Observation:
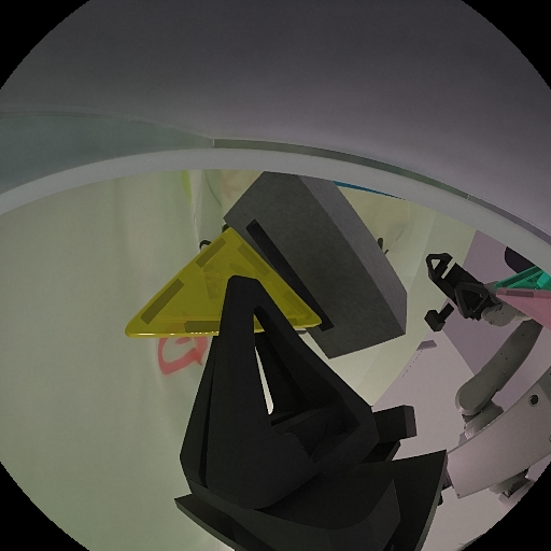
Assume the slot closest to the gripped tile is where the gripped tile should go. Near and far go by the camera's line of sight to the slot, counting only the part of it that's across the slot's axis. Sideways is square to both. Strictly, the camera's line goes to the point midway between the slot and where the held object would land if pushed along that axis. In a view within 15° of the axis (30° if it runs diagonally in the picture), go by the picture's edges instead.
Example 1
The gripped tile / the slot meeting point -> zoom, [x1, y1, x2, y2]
[180, 170, 400, 390]
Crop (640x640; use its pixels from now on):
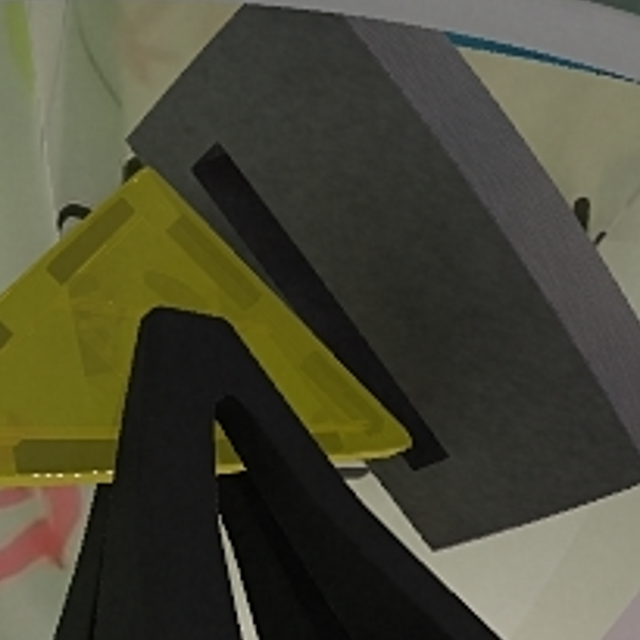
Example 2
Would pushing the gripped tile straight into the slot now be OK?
Not yet. Swing the gripped tile's rear end 14 degrees up in the image and 3 degrees away from the camera, pivoting on its leading end. Move the gripped tile 4.6 mm down in the image. Then guide it straight in.
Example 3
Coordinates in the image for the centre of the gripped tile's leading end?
[280, 316]
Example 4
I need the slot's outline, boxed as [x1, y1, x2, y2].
[189, 140, 450, 471]
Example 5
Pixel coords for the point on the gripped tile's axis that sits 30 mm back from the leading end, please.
[223, 430]
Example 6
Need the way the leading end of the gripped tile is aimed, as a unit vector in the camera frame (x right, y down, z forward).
[0.28, -0.54, 0.79]
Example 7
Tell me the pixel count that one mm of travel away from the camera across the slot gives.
4.2
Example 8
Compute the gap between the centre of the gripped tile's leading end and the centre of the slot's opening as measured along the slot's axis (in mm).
9.3 mm
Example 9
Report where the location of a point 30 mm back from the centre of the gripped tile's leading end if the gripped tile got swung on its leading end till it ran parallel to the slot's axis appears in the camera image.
[181, 402]
